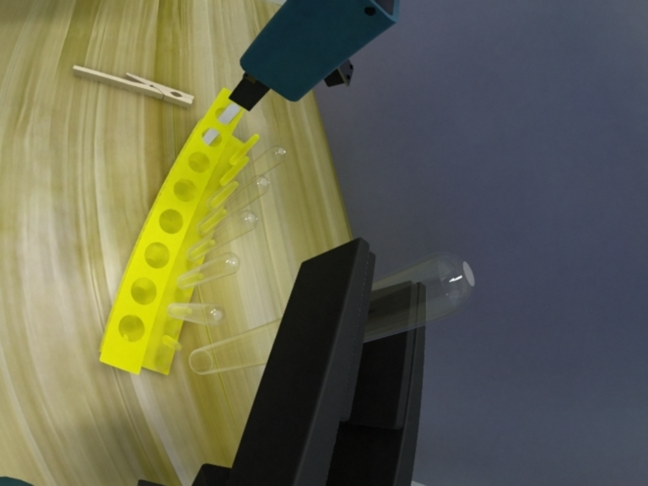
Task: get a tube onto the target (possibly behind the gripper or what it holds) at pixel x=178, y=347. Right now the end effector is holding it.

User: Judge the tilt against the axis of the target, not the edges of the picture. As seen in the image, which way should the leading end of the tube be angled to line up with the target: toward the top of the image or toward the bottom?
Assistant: top

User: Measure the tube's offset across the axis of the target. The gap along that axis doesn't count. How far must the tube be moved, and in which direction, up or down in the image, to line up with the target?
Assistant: 1.5 mm down

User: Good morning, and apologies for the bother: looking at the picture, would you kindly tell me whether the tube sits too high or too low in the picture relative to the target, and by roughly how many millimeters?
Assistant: Too high, by 1.5 mm

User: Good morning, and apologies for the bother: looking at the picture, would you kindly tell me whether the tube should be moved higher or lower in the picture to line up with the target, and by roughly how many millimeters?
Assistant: Lower, by 1.5 mm

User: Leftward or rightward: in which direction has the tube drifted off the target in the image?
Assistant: Leftward

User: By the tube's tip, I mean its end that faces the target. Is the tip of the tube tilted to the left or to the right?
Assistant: The tip is tilted to the left.

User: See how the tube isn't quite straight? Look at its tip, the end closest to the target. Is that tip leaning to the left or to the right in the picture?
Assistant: Left

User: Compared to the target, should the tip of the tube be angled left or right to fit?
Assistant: Right.
